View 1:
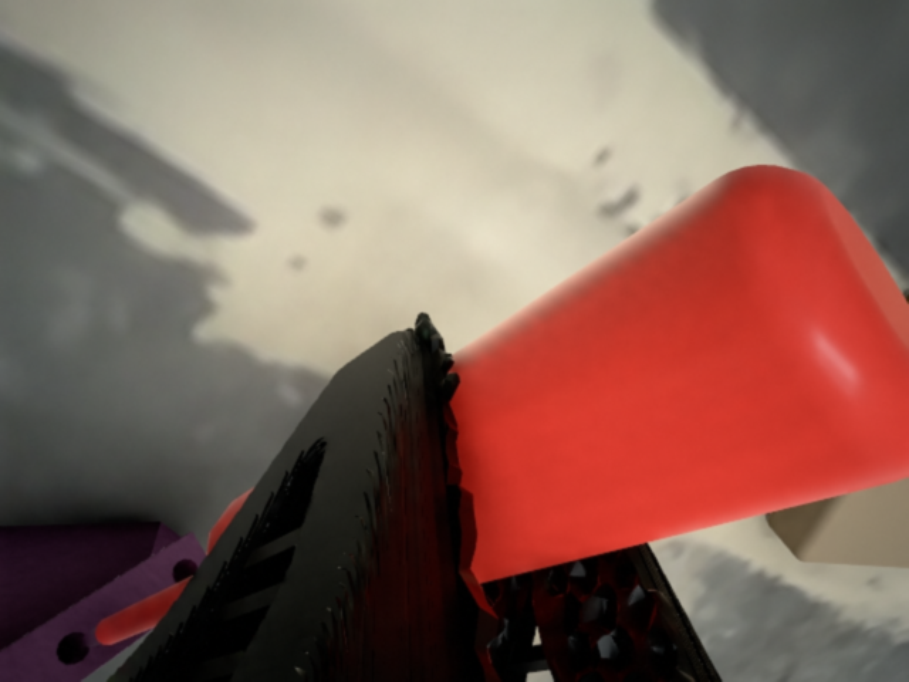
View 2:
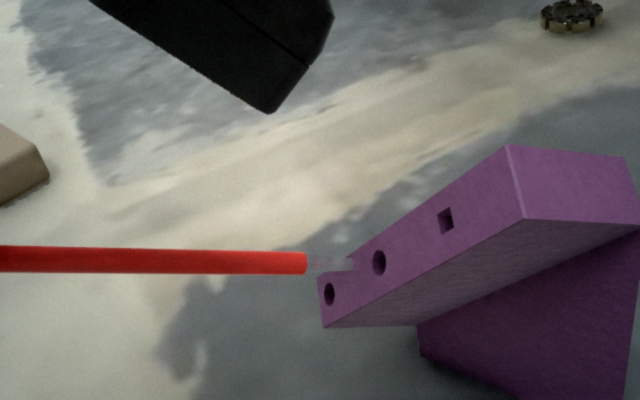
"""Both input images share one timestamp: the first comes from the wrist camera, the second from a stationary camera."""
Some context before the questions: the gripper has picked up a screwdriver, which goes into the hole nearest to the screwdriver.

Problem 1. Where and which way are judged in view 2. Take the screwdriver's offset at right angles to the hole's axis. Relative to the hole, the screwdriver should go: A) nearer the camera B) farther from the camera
A
